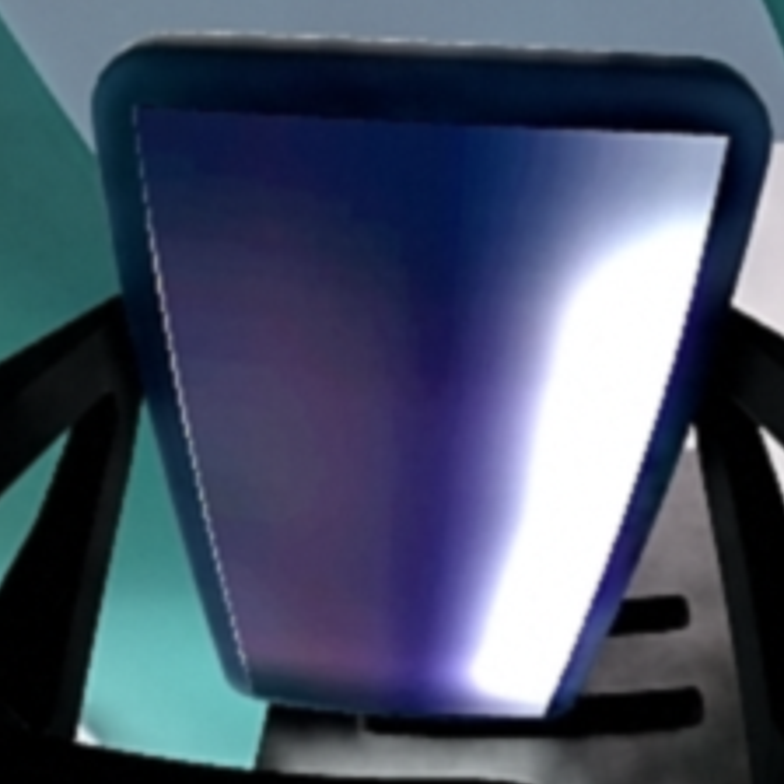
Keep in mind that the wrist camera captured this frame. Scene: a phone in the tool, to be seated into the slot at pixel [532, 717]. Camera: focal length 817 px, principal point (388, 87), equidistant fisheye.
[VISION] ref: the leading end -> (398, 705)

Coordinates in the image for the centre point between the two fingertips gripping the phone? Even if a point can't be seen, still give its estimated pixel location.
(418, 339)
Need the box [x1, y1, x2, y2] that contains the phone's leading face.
[247, 675, 547, 723]
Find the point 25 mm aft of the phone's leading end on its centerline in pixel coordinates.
(400, 664)
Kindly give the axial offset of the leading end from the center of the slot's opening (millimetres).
4.0
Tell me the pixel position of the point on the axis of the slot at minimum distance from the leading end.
(533, 711)
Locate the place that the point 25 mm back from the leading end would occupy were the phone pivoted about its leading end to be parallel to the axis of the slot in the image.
(391, 662)
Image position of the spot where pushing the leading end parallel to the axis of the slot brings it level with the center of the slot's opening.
(399, 711)
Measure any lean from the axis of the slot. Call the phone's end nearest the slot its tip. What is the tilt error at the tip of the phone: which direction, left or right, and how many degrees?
Left, 5°
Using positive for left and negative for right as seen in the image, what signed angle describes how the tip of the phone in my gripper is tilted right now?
5°
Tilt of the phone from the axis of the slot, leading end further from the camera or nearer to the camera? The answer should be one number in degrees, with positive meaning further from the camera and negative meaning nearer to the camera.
1
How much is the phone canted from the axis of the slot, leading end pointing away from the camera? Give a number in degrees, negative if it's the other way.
1
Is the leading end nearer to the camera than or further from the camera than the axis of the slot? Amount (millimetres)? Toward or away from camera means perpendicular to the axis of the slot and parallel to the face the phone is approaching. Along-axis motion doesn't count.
2.8 mm further
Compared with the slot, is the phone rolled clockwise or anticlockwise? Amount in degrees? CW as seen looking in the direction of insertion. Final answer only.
1 degree anticlockwise
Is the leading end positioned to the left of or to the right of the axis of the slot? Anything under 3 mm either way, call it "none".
left
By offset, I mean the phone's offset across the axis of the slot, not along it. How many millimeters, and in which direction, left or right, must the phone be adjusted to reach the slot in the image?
32.5 mm, right
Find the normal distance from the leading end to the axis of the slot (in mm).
32.7
